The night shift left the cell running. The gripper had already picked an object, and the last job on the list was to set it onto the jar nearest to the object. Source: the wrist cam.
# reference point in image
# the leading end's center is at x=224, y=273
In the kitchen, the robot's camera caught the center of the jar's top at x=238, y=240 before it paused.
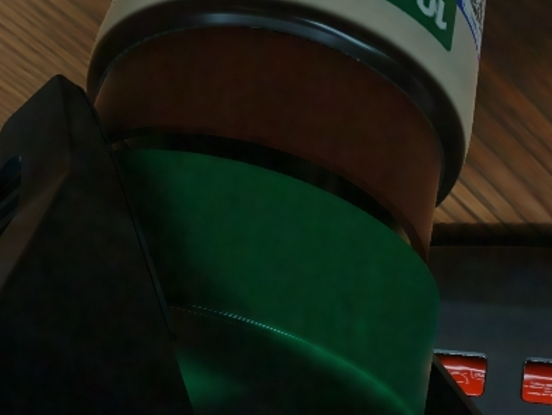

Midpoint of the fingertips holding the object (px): x=221, y=226
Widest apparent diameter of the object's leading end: 428 px
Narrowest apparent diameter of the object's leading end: 188 px
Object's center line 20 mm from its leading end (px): x=192, y=392
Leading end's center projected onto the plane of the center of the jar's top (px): x=232, y=246
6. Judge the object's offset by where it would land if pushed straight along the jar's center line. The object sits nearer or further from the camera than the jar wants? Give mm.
Further, 2.7 mm.
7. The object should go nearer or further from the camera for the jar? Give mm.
Nearer, 2.7 mm.
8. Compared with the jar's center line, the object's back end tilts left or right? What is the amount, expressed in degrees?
0 degrees
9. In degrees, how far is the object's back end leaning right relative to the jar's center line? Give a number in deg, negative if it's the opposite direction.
0
